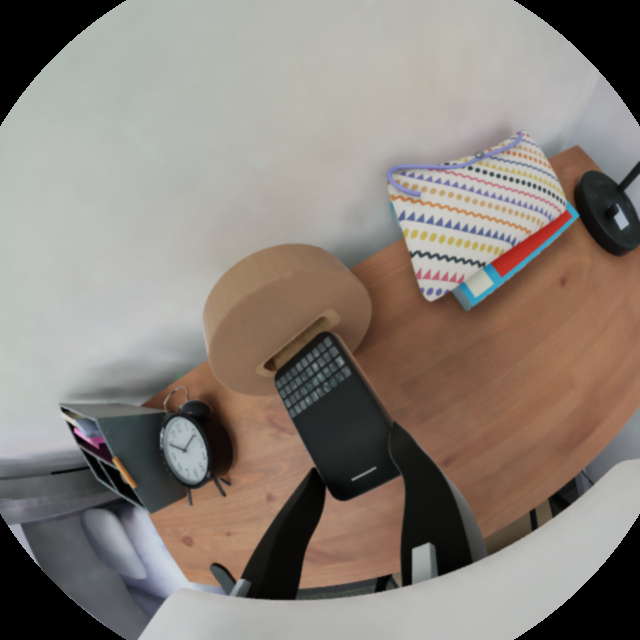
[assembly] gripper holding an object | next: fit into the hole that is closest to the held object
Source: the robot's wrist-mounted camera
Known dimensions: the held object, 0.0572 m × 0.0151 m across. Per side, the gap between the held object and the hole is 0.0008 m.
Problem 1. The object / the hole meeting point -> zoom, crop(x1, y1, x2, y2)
crop(150, 240, 460, 550)
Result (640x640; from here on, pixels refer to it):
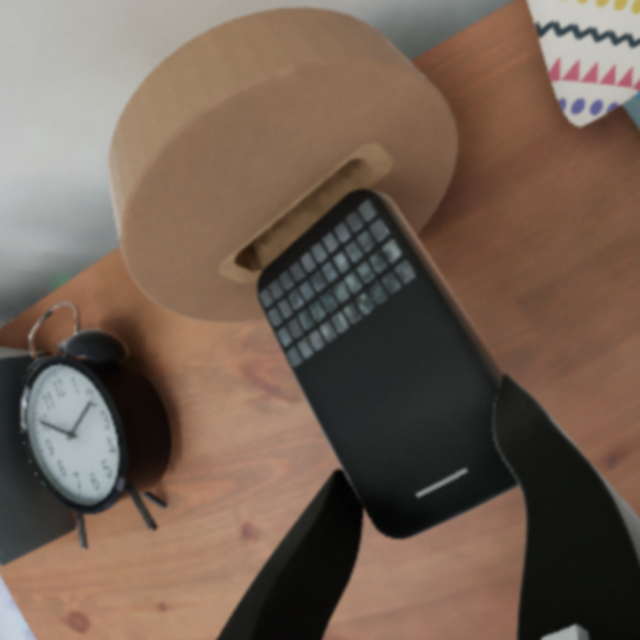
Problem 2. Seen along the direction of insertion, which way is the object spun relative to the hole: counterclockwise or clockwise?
It's spun counterclockwise.
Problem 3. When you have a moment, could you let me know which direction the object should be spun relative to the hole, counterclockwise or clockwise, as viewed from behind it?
Clockwise
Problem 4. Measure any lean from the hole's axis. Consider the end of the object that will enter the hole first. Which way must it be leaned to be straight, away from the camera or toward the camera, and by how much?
Away from the camera, 8°
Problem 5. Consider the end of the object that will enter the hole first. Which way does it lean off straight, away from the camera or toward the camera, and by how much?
Toward the camera, 8°
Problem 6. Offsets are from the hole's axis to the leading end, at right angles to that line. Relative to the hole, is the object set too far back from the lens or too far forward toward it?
Too far forward toward the lens, 2.1 mm.
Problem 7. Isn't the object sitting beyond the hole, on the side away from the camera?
No
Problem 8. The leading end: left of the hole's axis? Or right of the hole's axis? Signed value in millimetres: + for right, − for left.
0.0
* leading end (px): [312, 234]
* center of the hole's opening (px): [304, 218]
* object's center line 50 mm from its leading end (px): [385, 364]
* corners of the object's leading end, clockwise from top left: [253, 274], [354, 183], [374, 190], [277, 276]
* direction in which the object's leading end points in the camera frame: [-0.46, -0.73, 0.51]
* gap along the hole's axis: 8.9 mm
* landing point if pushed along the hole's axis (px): [302, 215]
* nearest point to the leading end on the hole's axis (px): [314, 237]
